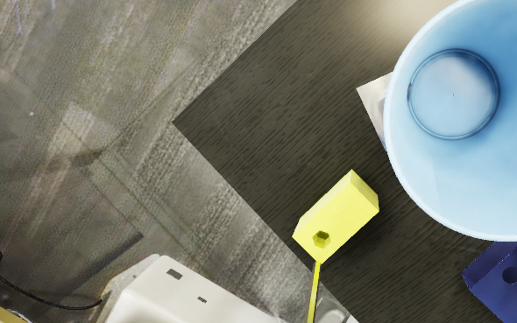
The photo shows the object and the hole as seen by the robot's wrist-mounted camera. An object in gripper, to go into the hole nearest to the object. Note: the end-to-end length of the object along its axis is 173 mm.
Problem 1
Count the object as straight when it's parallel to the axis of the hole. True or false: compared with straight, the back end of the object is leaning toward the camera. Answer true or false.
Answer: false
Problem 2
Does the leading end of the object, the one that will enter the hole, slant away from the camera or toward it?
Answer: toward
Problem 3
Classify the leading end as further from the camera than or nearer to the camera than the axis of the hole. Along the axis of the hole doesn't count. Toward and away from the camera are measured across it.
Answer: further
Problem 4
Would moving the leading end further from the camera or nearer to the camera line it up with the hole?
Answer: nearer
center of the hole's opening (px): [321, 239]
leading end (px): [317, 263]
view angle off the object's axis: 29.4°
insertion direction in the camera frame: [0.08, -0.19, 0.98]
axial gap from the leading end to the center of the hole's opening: 15.5 mm
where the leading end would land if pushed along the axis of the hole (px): [320, 253]
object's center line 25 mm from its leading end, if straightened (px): [313, 281]
